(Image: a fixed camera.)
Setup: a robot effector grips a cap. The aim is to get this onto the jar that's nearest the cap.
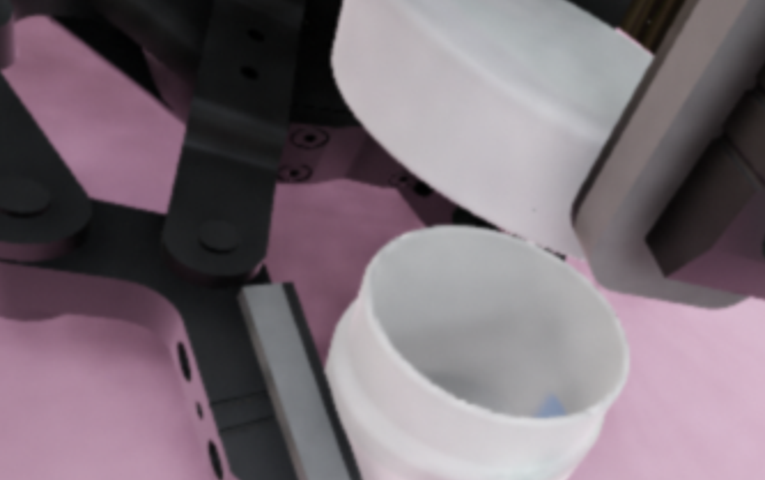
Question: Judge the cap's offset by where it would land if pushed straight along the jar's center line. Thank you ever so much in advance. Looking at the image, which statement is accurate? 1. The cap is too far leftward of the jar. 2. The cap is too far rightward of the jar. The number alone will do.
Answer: 1
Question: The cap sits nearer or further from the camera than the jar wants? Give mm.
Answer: Further, 1.2 mm.
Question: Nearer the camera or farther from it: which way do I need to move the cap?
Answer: Nearer the camera.
